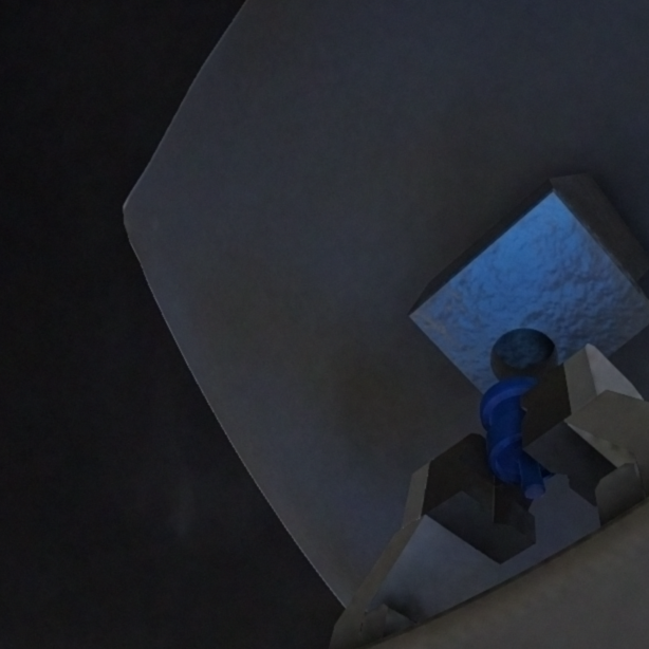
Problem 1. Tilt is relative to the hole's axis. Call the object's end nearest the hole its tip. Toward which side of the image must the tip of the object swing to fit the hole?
Right
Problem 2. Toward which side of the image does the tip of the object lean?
Left
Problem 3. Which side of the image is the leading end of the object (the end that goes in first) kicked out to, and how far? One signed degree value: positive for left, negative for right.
8°
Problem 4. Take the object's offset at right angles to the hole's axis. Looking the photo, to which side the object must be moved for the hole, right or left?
Right
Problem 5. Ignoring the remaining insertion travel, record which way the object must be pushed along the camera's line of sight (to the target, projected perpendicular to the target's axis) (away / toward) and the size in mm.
Away, 1.2 mm
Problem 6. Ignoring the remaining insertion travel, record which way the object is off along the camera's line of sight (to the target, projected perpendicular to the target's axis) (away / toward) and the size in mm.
Toward, 1.2 mm
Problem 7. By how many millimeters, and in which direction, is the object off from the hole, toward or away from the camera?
1.2 mm toward the camera
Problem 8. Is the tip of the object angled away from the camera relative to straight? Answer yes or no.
no
